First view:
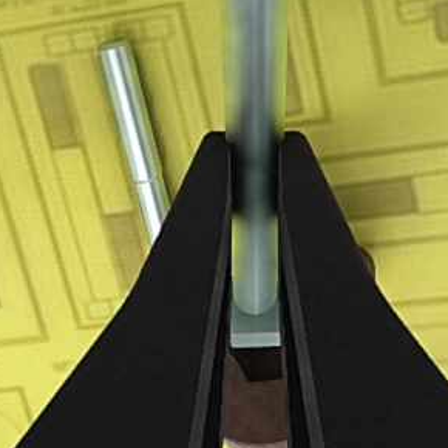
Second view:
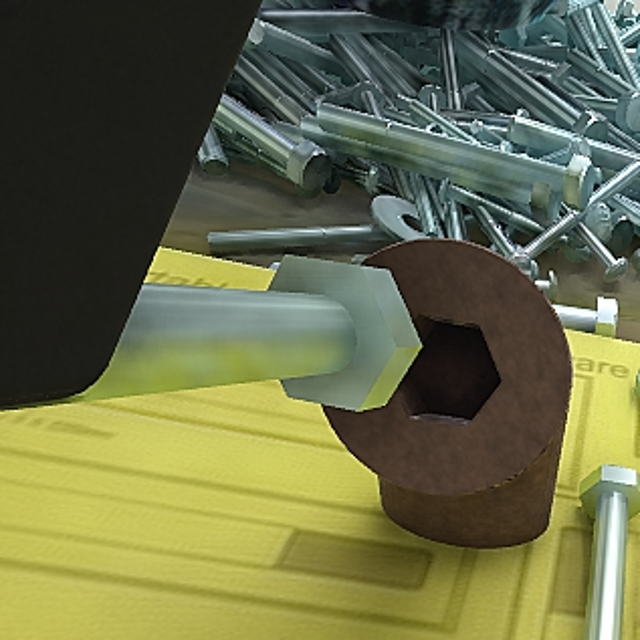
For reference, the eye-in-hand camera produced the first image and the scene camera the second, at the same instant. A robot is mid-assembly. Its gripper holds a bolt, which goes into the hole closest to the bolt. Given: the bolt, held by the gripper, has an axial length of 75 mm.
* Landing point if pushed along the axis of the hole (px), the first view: [285, 354]

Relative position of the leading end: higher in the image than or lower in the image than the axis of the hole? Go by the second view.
Higher

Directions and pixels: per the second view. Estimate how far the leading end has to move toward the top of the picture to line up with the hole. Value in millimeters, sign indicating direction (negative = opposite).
-4

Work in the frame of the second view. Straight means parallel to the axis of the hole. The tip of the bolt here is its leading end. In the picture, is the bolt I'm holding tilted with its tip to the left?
No

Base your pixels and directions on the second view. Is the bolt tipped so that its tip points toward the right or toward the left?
Its tip points toward the right.
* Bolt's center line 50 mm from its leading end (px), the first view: [254, 107]
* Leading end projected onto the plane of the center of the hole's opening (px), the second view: [418, 345]
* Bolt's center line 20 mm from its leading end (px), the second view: [176, 337]
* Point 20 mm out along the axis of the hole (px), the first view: [237, 300]

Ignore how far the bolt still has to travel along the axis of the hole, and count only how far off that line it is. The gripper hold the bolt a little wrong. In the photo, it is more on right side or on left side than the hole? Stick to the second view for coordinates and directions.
Left side
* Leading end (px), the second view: [358, 333]
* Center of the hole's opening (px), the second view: [443, 371]
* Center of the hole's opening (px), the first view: [265, 339]
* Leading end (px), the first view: [255, 310]

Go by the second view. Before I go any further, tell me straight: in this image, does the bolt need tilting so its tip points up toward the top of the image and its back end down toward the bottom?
No
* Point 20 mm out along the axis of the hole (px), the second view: [399, 369]

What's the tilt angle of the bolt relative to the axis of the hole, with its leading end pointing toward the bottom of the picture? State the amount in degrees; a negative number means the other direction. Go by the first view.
7.7

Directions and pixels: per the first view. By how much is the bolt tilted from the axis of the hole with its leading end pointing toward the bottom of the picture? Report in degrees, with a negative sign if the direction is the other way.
7.7
